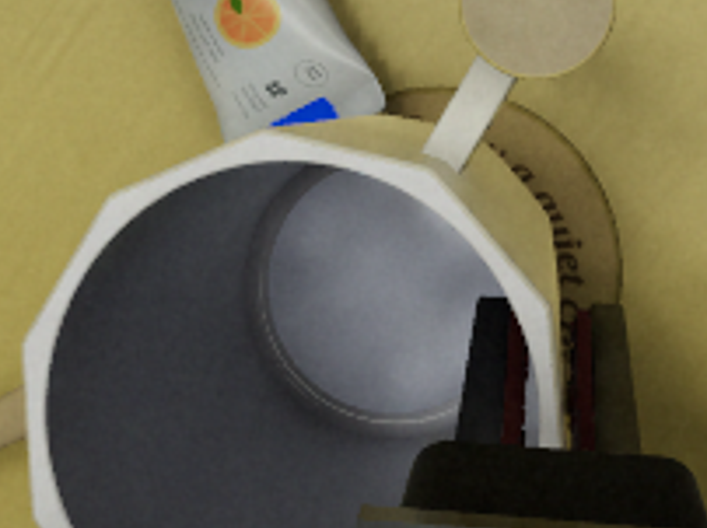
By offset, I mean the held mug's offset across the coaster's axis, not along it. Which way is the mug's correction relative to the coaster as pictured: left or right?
Right
